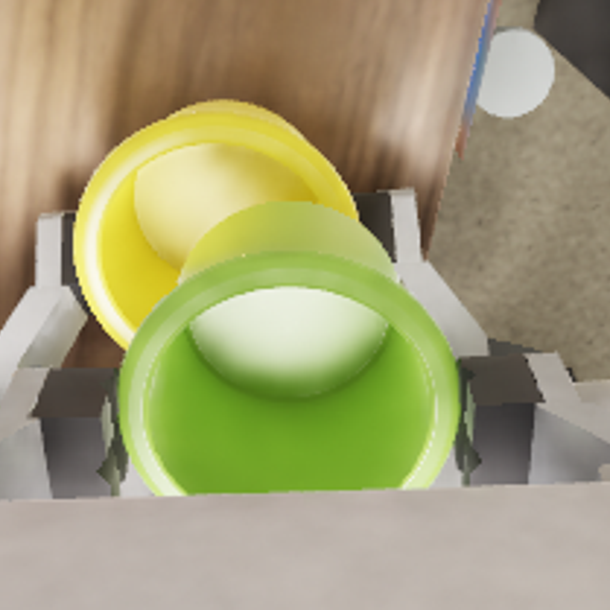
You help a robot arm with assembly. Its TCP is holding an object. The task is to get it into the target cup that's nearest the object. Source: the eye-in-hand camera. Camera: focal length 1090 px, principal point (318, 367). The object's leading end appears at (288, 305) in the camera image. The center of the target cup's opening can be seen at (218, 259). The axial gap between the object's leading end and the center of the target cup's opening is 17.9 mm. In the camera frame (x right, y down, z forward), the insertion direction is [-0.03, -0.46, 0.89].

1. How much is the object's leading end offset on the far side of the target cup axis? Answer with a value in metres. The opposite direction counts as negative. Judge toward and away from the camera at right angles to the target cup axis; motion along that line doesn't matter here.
0.0008
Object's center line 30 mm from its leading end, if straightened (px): (290, 387)
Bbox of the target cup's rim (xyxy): [99, 144, 335, 363]
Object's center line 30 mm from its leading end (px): (289, 391)

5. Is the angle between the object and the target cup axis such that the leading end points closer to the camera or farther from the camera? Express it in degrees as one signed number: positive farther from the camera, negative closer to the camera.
-1
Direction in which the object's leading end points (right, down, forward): [-0.03, -0.49, 0.87]
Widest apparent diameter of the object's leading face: 225 px
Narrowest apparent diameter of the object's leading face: 202 px

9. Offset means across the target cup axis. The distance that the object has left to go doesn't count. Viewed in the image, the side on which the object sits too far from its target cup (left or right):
Right

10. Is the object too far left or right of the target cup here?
right
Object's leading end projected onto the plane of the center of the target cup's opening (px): (287, 267)
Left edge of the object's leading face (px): (175, 299)
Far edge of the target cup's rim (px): (214, 363)
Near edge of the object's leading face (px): (296, 199)
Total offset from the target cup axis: 0.0133 m
